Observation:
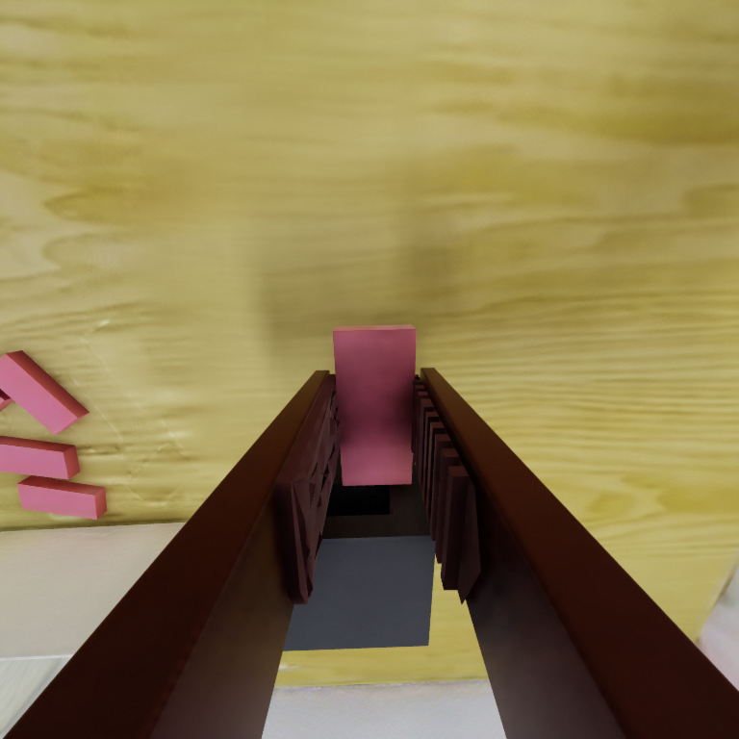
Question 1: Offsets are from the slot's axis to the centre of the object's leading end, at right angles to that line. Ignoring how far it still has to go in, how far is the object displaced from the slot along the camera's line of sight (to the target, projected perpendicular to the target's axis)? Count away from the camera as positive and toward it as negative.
+6 mm
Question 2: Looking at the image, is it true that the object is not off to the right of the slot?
No
